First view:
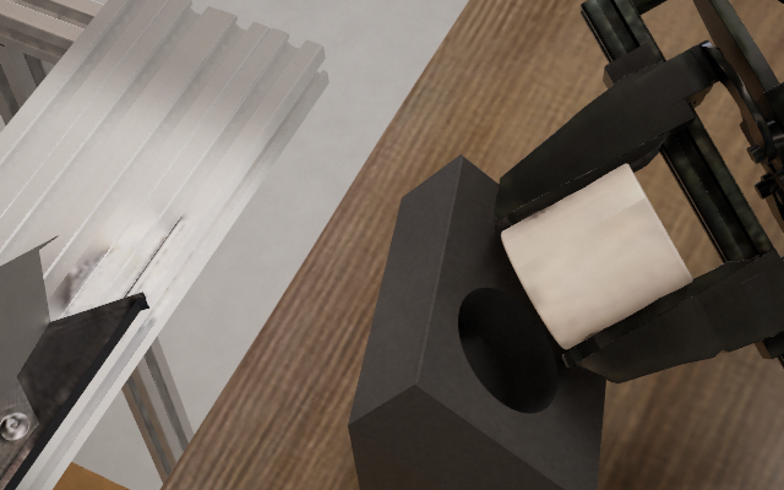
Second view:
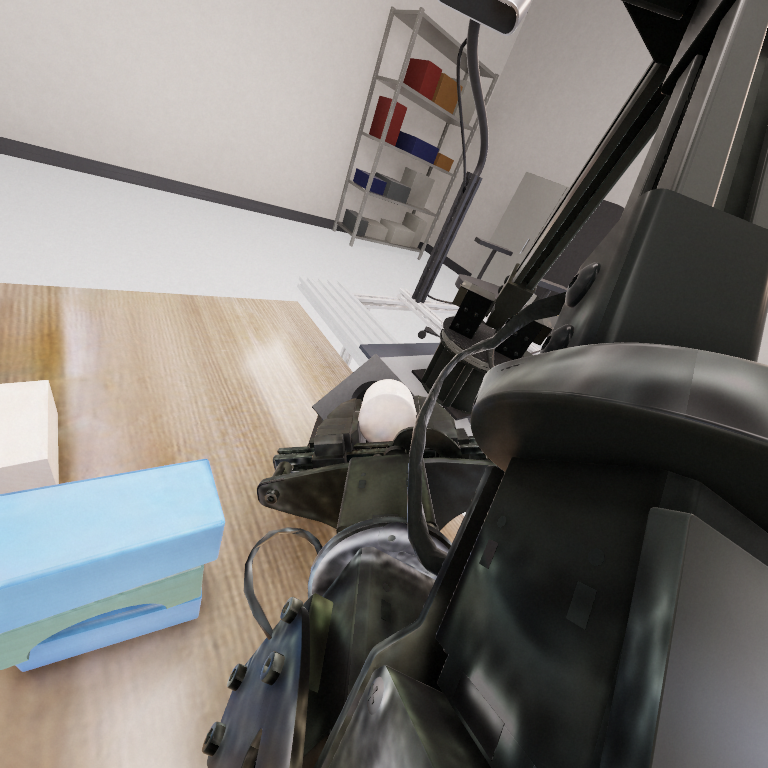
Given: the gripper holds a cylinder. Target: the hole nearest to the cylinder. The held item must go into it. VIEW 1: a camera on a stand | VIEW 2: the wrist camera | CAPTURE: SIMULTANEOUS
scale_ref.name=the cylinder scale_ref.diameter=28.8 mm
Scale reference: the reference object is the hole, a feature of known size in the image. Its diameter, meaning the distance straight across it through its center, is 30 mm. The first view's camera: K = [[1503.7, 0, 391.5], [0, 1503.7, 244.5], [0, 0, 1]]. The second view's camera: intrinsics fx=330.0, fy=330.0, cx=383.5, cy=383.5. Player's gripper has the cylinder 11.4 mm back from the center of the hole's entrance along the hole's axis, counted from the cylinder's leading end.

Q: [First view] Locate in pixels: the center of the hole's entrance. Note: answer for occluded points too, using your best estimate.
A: [509, 349]
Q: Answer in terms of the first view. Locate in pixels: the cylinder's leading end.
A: [532, 291]
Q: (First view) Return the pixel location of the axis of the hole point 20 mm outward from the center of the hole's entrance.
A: [575, 309]
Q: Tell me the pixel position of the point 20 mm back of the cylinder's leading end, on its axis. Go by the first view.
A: [615, 246]
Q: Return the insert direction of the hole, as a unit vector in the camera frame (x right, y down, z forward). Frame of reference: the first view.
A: [-0.65, 0.46, 0.61]
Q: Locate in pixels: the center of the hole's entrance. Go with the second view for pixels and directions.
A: [374, 404]
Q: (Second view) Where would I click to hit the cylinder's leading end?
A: [388, 403]
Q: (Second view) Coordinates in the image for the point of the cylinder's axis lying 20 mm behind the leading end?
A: [388, 414]
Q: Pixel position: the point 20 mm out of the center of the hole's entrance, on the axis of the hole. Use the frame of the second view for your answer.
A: [373, 397]
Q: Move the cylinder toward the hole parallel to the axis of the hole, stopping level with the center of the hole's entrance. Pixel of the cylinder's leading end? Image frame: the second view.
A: [388, 407]
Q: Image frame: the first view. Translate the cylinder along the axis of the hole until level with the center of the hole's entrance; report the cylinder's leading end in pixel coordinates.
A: [496, 314]
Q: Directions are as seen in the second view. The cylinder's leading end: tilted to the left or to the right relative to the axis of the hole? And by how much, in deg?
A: 0°
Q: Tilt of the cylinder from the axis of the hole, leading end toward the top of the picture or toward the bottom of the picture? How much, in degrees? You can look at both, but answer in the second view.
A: up, 29°
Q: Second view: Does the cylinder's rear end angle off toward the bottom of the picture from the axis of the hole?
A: yes
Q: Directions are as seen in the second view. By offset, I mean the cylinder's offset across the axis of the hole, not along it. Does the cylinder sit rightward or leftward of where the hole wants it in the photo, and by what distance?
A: Rightward, 8.2 mm
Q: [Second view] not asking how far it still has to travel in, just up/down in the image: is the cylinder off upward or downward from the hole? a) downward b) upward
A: a
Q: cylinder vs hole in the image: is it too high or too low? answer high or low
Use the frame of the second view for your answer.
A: low
